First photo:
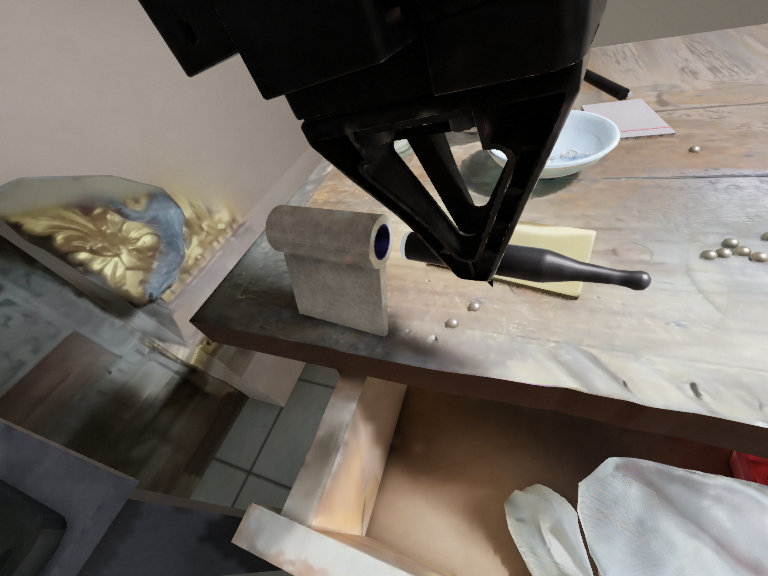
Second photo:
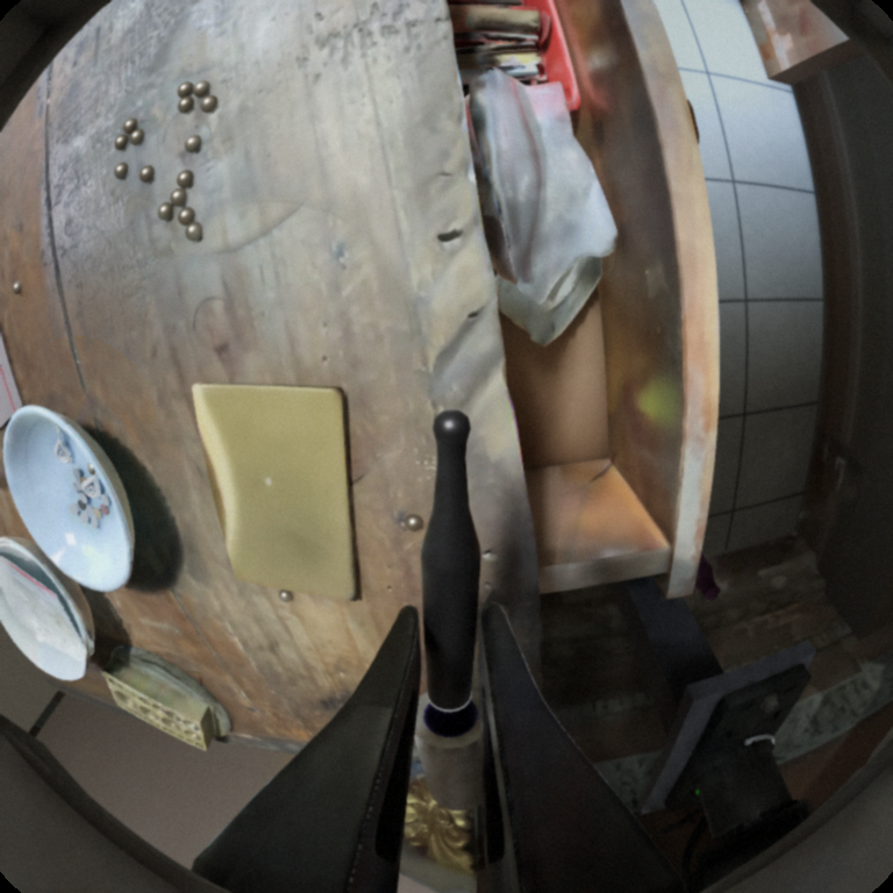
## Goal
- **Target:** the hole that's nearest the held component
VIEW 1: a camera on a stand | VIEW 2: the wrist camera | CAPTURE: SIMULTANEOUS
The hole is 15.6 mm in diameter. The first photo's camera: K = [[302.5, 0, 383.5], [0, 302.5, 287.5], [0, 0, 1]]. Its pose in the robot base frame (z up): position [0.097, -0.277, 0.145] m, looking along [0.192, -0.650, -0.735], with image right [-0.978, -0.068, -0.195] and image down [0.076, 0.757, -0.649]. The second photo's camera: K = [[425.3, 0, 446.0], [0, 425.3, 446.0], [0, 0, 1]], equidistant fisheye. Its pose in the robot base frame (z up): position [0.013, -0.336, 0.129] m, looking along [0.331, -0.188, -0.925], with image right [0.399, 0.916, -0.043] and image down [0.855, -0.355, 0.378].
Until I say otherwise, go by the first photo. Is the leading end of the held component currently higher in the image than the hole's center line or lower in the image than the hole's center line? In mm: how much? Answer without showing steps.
0.2 mm higher
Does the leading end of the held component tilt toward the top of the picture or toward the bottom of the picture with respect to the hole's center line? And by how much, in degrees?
1 degree up
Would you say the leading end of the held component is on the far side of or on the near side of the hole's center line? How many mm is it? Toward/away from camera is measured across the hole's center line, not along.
0.6 mm to the near side
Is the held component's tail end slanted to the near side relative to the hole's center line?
Yes
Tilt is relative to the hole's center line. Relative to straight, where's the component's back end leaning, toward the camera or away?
It's leaning toward the camera.
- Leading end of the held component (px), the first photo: (404,244)
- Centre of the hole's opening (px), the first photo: (382,242)
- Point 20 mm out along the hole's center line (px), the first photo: (422,247)
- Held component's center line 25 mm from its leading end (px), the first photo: (456,252)
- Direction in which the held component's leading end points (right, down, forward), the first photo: [-0.86, -0.20, 0.47]
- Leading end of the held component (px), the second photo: (449,697)
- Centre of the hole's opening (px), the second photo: (450,715)
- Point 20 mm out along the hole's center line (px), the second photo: (446,679)
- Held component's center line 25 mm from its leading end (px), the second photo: (449,648)
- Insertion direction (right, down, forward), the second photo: [0.07, 0.92, 0.37]
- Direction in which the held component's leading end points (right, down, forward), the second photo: [0.00, 0.91, 0.42]
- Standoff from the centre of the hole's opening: 11.3 mm
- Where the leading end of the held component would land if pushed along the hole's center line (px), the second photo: (451,716)
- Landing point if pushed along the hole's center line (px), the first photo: (381,241)
